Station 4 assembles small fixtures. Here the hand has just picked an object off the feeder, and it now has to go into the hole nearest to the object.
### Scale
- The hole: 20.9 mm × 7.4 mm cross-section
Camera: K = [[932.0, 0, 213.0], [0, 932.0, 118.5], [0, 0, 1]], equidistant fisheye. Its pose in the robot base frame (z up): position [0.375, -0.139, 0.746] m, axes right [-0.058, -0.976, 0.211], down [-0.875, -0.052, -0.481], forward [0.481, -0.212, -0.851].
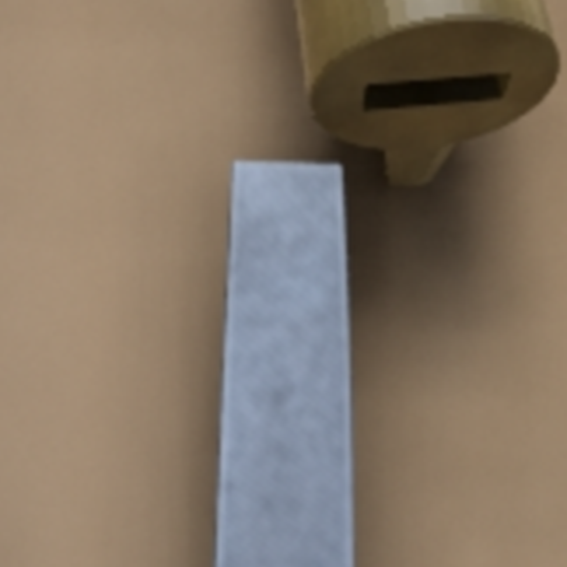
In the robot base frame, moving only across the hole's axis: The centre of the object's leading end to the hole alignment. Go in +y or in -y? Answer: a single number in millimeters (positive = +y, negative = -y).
-19.9
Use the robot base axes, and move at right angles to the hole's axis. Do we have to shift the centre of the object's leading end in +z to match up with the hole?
yes
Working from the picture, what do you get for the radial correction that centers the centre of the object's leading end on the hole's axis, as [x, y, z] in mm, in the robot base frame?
[0.0, -19.9, 10.2]
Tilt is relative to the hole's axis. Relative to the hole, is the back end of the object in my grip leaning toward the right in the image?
No
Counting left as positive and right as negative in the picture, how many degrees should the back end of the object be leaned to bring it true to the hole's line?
-5°
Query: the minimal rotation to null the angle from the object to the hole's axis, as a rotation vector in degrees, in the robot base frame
[0, 1, 5]
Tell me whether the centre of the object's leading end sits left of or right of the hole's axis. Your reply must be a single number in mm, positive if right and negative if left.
-22.4
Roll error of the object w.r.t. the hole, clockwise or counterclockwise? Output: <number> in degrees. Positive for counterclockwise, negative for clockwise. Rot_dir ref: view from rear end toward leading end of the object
-5
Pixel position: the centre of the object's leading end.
[286, 165]
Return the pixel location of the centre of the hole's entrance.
[436, 92]
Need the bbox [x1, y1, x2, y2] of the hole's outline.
[362, 72, 512, 111]
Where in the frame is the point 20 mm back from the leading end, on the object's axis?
[286, 303]
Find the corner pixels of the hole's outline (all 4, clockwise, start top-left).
[365, 84], [512, 72], [502, 99], [362, 111]
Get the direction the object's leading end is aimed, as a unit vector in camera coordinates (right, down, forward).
[0.03, -0.88, 0.48]
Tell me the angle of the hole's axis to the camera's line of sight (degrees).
61
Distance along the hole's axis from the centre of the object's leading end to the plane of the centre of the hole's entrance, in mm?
7.3 mm
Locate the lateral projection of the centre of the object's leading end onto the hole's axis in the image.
[445, 138]
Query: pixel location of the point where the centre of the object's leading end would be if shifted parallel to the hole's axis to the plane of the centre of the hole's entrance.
[282, 119]
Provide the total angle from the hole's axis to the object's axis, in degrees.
5
